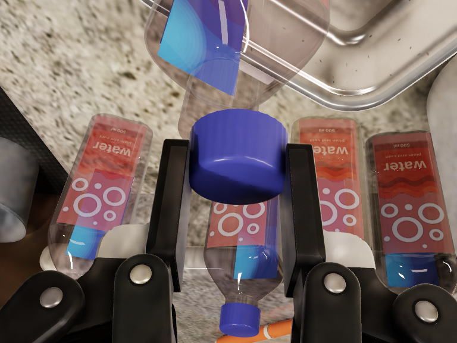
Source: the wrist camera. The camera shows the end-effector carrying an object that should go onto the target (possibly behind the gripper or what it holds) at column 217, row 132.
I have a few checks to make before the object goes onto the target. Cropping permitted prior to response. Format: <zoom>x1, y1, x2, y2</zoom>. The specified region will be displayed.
<zoom>100, 40, 340, 280</zoom>
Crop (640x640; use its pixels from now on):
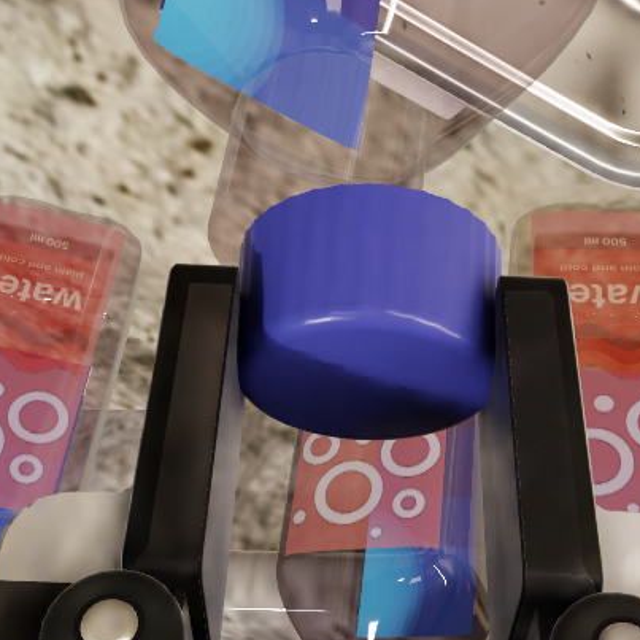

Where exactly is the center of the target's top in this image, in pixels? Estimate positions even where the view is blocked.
[312, 247]

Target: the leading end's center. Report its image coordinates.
[370, 263]

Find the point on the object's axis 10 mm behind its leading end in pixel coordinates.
[367, 336]

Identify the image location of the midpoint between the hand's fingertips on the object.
[368, 329]

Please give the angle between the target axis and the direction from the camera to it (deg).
50

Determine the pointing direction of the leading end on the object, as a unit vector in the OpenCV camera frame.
[0.04, -0.87, 0.49]

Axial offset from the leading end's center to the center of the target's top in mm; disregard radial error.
3.1 mm

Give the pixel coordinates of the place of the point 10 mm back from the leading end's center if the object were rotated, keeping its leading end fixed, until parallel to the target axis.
[361, 330]

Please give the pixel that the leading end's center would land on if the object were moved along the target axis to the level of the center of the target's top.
[372, 243]

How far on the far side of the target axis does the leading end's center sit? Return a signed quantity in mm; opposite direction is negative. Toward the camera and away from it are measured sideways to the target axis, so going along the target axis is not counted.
-2.4

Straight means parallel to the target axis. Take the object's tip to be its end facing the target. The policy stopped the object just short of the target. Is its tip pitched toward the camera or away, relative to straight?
Its tip is pitched toward the camera.

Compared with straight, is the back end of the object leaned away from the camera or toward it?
Away from the camera
